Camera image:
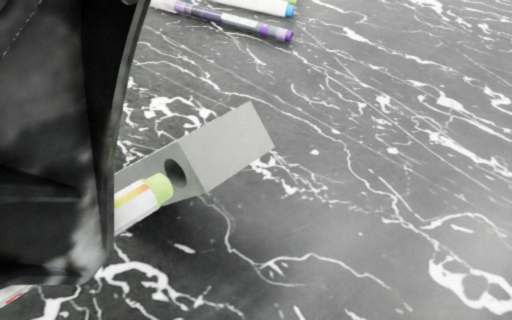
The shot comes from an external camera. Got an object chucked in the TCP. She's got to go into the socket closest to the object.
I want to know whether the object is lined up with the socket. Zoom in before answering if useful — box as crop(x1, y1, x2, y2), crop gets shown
crop(100, 100, 240, 240)
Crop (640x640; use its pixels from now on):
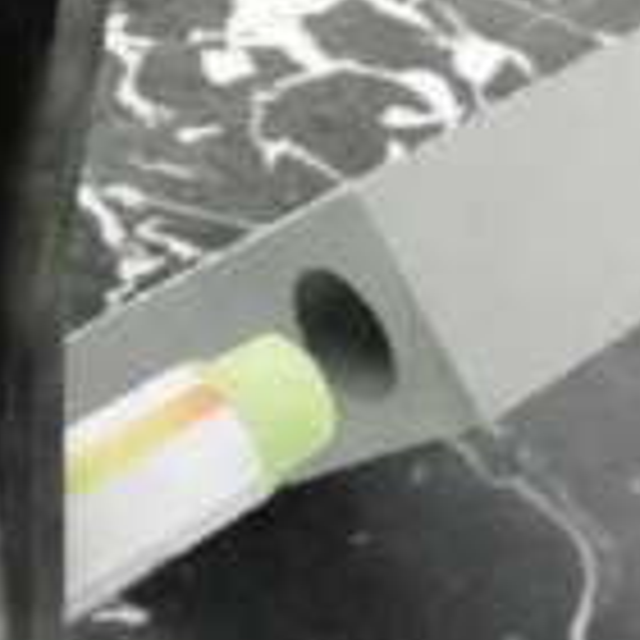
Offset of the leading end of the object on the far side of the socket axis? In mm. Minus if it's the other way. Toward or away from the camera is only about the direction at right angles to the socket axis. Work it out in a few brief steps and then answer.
Leading end at (296, 387), socket at (344, 337)
Gap along the axis ≈ 9.5 mm
Pushed straight in, it lands at (397, 326)
Its miss has a component of 50.4 px towards the camera
Scale that way ≈ 6.64 px/mm
Offset = 50.4 / 6.64 = 7.6 mm
Answer: -7.6
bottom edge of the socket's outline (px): (385, 403)
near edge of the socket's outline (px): (377, 317)
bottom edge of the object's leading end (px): (329, 441)
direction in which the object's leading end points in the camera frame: [0.66, -0.43, 0.62]
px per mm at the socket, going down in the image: 13.2
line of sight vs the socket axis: 61 degrees
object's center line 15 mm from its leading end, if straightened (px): (120, 494)
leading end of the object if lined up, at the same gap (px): (245, 396)
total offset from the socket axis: 7.7 mm
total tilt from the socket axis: 1 degree
